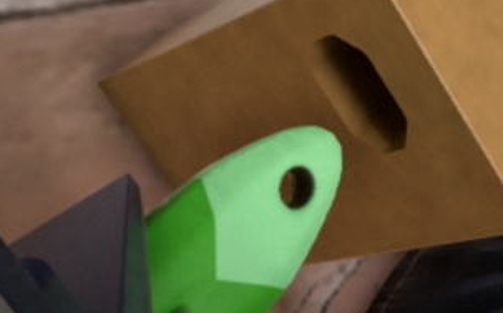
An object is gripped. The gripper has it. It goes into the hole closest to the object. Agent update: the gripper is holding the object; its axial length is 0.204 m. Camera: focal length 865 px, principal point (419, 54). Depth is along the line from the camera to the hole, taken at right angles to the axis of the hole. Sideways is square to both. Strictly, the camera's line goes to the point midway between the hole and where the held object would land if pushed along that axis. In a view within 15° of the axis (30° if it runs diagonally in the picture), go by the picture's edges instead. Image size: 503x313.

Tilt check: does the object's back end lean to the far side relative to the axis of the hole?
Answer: yes
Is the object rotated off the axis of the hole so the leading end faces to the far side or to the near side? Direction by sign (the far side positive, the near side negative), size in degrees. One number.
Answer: -7
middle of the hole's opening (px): (358, 95)
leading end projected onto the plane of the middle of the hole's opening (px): (365, 101)
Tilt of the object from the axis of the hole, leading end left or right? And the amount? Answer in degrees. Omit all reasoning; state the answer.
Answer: right, 1 degree
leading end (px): (330, 138)
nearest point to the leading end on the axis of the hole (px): (323, 133)
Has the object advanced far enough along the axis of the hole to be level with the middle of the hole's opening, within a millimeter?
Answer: no
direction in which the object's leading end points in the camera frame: [0.52, -0.55, 0.65]
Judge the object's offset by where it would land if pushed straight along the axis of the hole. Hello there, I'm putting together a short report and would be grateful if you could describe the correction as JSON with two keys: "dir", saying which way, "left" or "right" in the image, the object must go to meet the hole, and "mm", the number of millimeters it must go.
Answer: {"dir": "left", "mm": 1.8}
